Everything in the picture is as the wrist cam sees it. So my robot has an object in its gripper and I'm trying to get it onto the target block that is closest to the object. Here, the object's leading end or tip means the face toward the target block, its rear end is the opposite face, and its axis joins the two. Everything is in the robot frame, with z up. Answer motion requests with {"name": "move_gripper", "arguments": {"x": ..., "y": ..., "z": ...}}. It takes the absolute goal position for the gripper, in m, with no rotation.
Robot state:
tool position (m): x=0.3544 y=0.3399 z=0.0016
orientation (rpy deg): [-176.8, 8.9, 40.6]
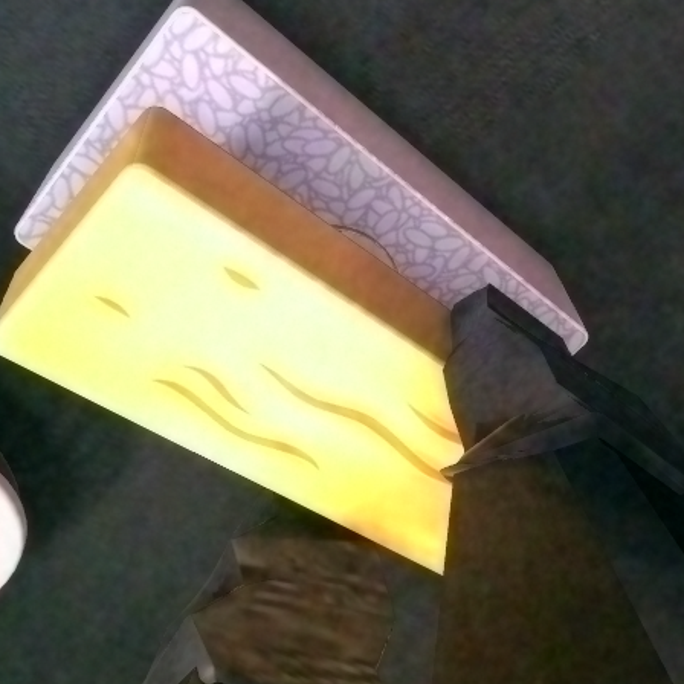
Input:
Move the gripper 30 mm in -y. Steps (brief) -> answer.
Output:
Now at x=0.3544 y=0.3399 z=0.0016
Move by x=0.0000 y=-0.0300 z=0.0000
x: 0.3544 + 0.0000 = 0.3544
y: 0.3399 - 0.0300 = 0.3099
z: 0.0016 + 0.0000 = 0.0016
=> {"name": "move_gripper", "arguments": {"x": 0.3544, "y": 0.3099, "z": 0.0016}}
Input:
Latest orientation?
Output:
[-176.8, 8.9, 40.6]
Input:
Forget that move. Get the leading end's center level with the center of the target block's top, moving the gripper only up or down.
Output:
{"name": "move_gripper", "arguments": {"x": 0.3544, "y": 0.3399, "z": -0.0196}}
